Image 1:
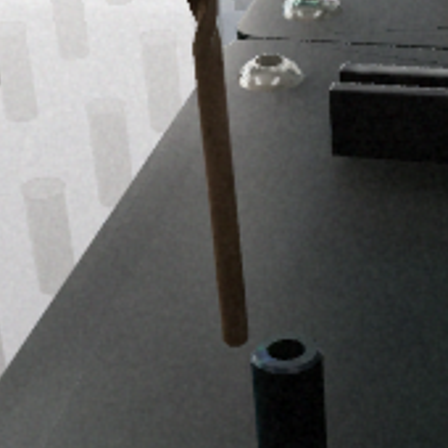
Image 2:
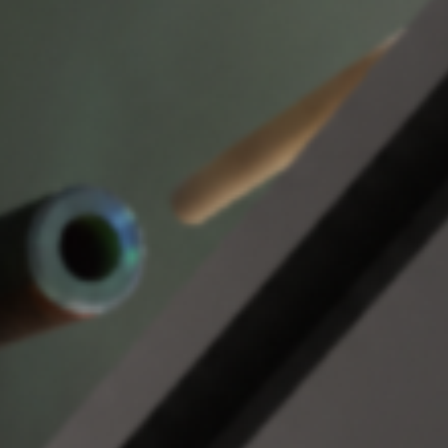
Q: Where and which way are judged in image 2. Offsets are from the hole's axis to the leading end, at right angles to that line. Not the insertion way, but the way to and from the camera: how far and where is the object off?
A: 5 mm too far from the camera
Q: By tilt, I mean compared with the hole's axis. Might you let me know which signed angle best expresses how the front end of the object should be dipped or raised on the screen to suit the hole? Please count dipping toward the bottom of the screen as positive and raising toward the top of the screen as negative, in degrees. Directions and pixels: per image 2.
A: -6°
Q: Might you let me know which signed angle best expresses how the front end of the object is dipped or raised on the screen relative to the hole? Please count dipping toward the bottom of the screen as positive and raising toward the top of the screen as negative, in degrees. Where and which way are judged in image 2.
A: +6°
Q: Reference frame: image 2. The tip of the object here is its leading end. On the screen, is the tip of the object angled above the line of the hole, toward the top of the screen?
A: No
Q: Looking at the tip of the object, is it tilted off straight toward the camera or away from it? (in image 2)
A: Toward
